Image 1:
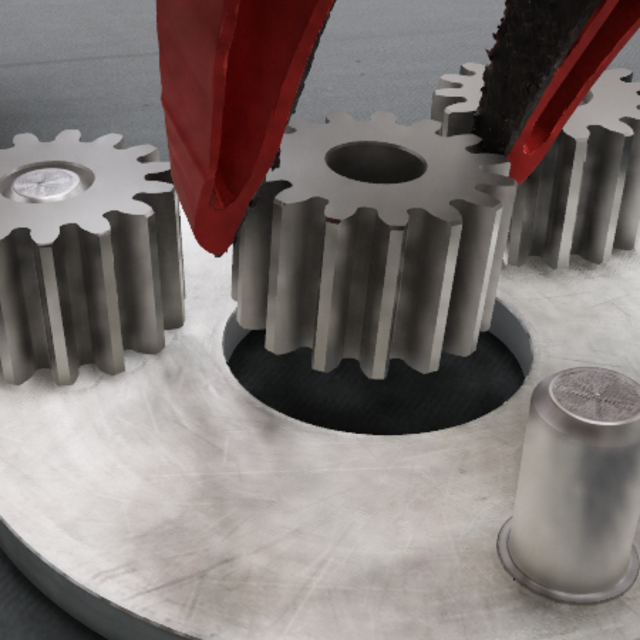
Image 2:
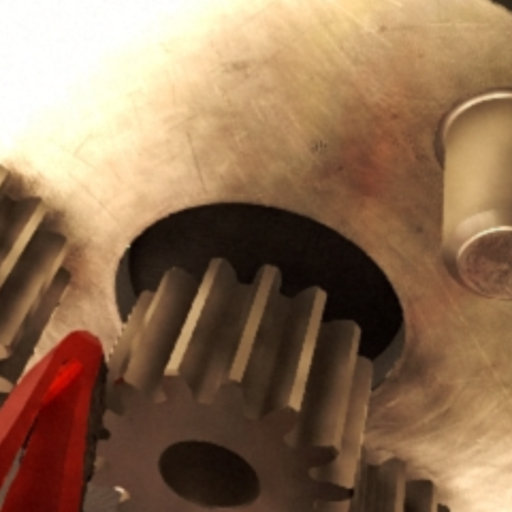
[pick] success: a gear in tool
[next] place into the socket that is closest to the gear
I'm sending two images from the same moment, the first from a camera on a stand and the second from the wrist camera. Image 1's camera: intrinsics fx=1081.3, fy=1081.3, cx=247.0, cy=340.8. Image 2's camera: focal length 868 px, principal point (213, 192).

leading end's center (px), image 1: (359, 305)
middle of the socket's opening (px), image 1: (375, 338)
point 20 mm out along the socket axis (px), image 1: (381, 231)
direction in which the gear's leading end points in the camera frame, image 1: [-0.04, 0.83, 0.55]
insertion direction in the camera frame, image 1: [0.02, 0.83, 0.56]
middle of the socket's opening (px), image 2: (255, 319)
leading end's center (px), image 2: (247, 354)
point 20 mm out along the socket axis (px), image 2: (231, 410)
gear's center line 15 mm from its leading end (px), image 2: (226, 421)
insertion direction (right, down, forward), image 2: [0.22, -0.60, 0.77]
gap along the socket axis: 5 mm
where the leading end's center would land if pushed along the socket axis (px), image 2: (253, 331)
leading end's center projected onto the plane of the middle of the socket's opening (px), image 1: (358, 332)
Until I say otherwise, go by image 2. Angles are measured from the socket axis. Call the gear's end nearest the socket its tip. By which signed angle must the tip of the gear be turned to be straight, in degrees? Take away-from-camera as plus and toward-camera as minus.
-3°
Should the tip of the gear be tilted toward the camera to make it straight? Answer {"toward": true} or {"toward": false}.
{"toward": true}
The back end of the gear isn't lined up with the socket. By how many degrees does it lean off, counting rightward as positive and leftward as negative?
-2°
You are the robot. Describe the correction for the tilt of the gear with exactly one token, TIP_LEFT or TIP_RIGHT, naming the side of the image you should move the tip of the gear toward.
TIP_LEFT
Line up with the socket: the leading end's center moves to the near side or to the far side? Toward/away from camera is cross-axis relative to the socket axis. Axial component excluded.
near side
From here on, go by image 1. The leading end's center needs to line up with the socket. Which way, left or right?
right
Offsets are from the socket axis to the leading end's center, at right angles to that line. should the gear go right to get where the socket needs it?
yes
